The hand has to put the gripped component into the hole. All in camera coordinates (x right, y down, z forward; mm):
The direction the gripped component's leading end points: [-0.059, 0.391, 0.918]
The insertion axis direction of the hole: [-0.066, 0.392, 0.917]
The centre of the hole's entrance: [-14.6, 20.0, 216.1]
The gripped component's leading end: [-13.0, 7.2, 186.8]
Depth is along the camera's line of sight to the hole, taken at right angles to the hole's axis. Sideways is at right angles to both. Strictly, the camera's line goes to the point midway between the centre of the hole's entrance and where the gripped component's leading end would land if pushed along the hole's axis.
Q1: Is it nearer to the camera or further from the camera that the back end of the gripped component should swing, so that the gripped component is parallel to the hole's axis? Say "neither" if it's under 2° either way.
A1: neither
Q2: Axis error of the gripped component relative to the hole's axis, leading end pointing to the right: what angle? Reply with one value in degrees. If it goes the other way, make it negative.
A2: 0
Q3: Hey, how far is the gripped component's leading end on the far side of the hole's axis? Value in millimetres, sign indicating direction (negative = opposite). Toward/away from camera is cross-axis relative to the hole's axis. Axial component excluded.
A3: 0
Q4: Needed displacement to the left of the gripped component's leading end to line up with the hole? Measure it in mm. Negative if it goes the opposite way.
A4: 0
